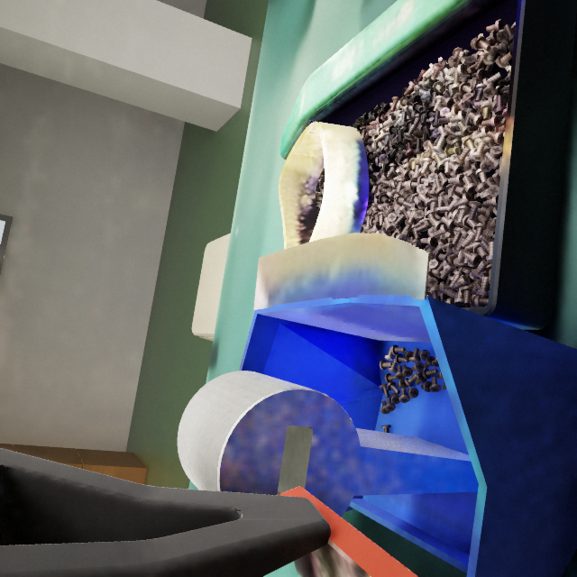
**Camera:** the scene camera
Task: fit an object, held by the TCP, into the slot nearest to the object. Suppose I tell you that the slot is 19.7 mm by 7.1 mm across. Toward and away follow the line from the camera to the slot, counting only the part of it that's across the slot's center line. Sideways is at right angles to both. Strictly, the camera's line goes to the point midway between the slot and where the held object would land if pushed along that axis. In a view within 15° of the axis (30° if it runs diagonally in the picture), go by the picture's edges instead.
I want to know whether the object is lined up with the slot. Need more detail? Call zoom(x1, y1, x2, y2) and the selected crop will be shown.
zoom(160, 320, 390, 550)
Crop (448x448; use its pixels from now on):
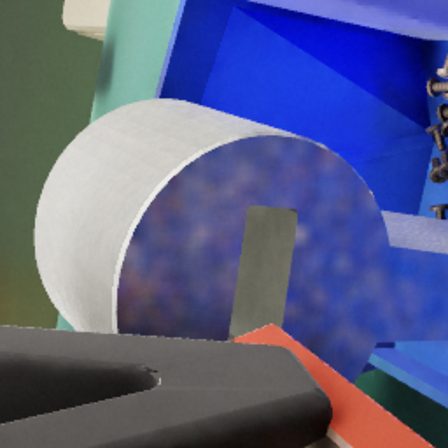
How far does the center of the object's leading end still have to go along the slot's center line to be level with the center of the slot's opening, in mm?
8 mm
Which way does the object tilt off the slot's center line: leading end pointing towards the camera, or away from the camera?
away
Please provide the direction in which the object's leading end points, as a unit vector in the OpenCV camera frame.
[-0.35, 0.04, 0.94]
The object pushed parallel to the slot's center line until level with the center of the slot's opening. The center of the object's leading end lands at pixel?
[239, 382]
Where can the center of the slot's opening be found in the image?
[261, 288]
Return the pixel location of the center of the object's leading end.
[269, 407]
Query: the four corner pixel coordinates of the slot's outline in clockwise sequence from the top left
[248, 204], [299, 209], [275, 371], [223, 370]
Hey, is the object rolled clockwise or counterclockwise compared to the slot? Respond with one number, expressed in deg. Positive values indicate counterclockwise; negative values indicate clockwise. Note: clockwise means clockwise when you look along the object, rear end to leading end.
24
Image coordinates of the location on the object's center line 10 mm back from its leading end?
[304, 441]
